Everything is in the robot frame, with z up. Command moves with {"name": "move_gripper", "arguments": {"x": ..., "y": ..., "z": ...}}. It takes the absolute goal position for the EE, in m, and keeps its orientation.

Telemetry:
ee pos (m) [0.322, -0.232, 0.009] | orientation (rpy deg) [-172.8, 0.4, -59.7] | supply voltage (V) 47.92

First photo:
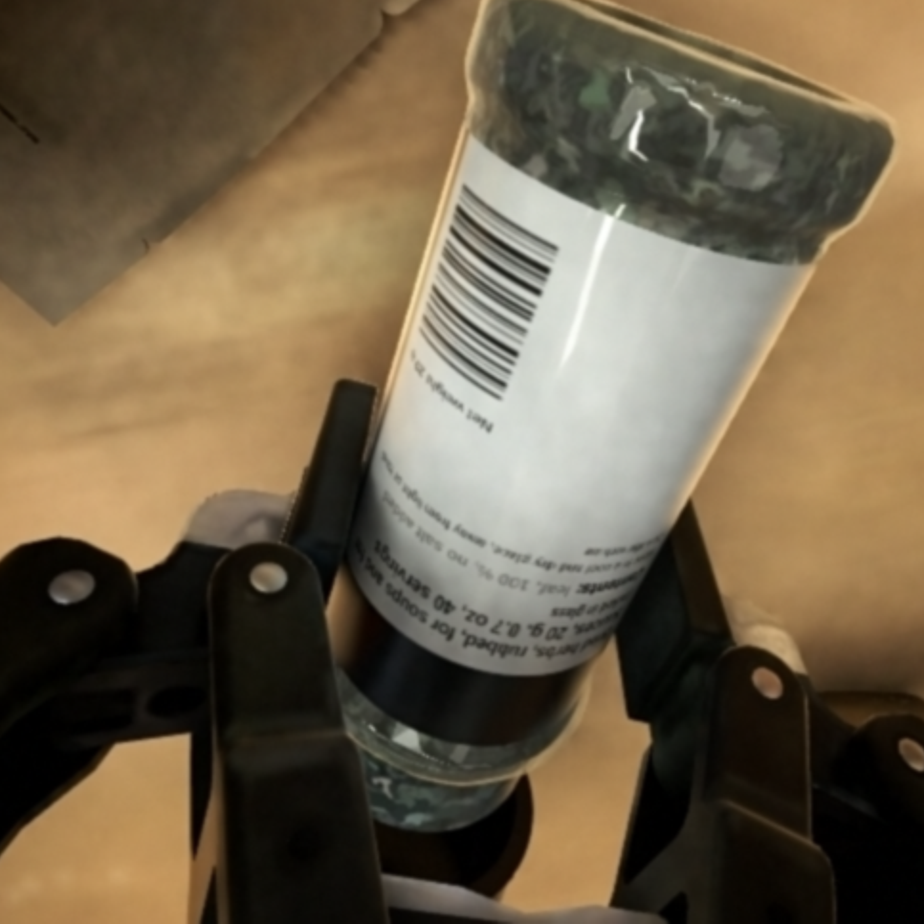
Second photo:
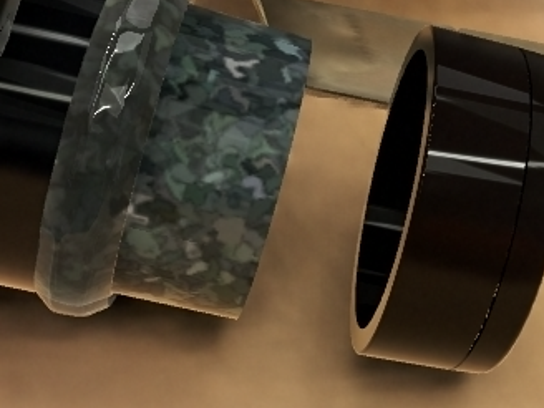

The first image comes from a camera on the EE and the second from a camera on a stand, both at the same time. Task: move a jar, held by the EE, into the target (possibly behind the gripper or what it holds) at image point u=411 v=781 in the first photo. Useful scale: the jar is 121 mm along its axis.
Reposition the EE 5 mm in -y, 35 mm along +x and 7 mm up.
{"name": "move_gripper", "arguments": {"x": 0.357, "y": -0.237, "z": 0.016}}
